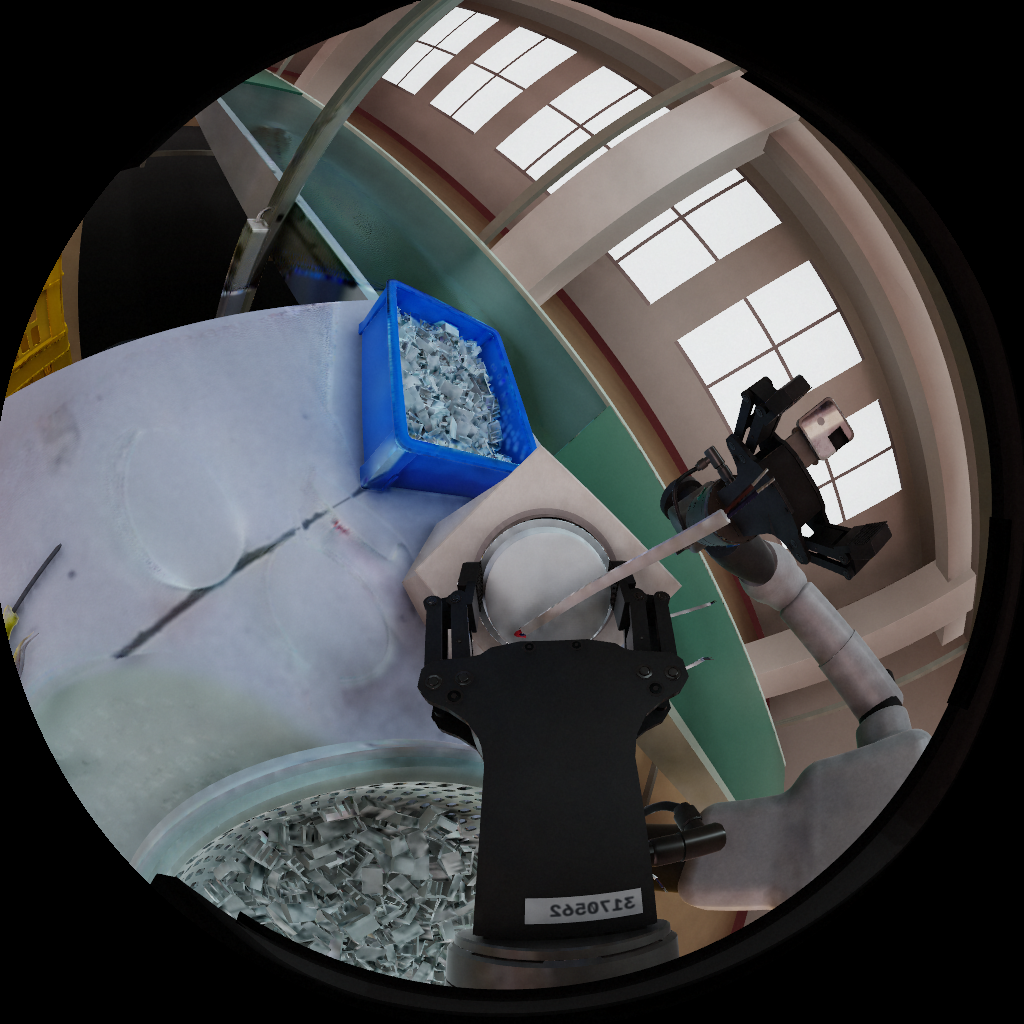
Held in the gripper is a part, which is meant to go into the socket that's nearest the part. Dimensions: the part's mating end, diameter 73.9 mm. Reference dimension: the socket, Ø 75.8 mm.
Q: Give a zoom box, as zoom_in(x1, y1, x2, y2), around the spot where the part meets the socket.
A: zoom_in(310, 320, 660, 670)
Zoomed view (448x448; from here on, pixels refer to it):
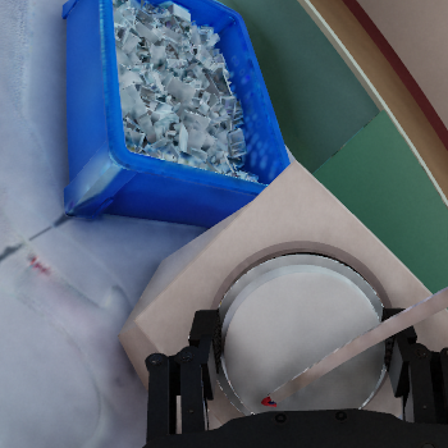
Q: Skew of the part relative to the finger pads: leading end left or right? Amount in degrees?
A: Left, 1 deg
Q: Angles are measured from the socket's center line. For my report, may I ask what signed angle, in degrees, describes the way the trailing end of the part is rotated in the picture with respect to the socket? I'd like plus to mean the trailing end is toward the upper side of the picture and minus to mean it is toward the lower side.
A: -4°
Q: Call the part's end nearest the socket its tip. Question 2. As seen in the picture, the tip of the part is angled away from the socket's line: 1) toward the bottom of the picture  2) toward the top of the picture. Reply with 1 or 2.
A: 2
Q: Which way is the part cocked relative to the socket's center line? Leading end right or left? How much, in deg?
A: Left, 11 deg
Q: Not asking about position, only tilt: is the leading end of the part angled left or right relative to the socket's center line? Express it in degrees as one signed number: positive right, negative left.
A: -11
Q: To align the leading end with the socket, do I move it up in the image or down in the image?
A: Up
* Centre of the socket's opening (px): (299,337)
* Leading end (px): (301,345)
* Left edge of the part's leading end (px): (210,346)
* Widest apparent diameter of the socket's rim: 176 px
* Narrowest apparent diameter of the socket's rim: 174 px
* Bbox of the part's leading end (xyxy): [210, 254, 389, 431]
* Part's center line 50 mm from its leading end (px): (314,368)
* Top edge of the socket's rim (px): (298,248)
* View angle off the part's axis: 9 deg
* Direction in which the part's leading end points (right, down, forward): [0.01, 0.08, 1.00]
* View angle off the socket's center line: 7 deg
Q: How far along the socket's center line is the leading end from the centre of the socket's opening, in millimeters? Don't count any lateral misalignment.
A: Unclear when looking along the axis: roughly 1 to 22 mm. A look from the side would settle it.
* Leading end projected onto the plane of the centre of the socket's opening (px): (303,344)
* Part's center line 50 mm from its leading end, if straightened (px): (283,358)
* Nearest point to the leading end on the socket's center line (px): (296,338)
